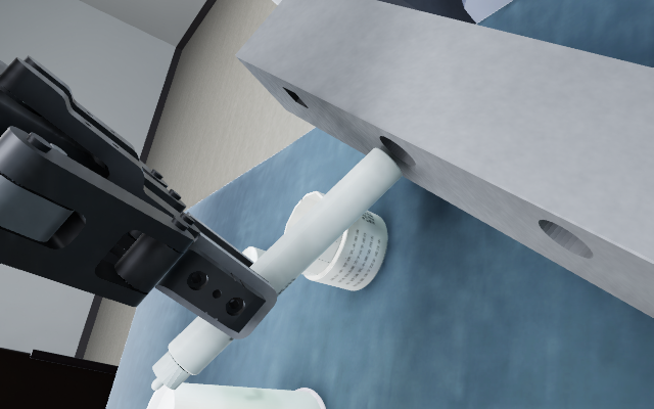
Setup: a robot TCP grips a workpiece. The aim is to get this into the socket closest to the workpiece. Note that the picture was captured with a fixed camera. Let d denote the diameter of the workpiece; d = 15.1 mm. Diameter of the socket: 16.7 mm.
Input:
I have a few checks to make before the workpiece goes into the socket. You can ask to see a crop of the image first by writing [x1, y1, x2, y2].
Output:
[280, 70, 490, 280]
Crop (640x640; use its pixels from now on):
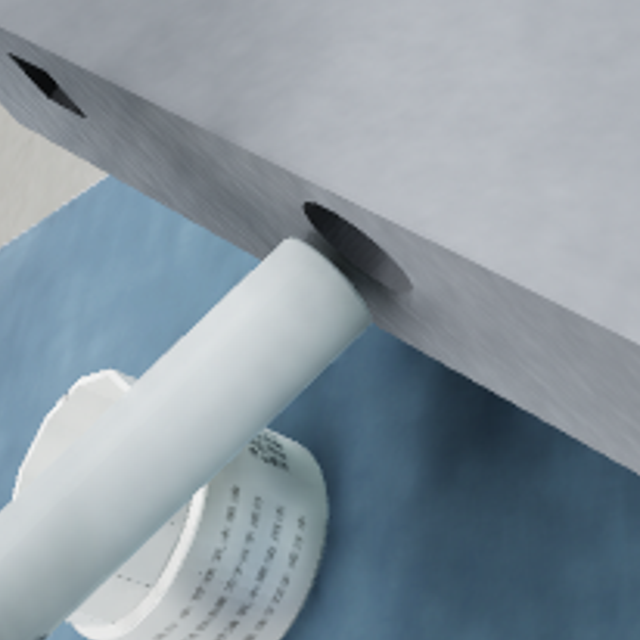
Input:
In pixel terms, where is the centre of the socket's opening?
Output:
(357, 248)
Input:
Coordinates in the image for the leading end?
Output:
(330, 279)
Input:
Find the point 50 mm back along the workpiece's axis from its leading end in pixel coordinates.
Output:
(42, 557)
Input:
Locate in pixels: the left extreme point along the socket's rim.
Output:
(302, 203)
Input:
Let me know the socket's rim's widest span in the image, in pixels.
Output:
140 px
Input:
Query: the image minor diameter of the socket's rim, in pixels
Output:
31 px
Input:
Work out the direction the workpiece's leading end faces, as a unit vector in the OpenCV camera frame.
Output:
[0.72, -0.69, 0.10]
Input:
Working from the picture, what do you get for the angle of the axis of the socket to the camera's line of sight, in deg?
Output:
78°
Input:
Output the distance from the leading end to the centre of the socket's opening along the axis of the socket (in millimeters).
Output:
2.9 mm
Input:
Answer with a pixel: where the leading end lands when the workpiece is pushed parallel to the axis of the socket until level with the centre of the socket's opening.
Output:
(344, 262)
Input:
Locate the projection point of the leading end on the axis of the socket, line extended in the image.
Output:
(342, 266)
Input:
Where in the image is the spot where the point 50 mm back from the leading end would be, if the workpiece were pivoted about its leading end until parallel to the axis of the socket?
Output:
(76, 588)
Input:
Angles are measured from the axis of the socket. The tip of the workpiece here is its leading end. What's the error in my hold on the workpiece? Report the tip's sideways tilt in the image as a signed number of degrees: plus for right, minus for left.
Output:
7°
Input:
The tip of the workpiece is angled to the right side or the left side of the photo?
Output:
It is angled to the right side.
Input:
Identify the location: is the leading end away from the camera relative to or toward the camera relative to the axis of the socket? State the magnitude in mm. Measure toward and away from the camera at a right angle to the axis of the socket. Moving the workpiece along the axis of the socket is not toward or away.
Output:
Away, 10.7 mm
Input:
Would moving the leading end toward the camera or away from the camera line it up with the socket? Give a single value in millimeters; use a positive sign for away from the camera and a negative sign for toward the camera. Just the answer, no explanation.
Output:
-10.7
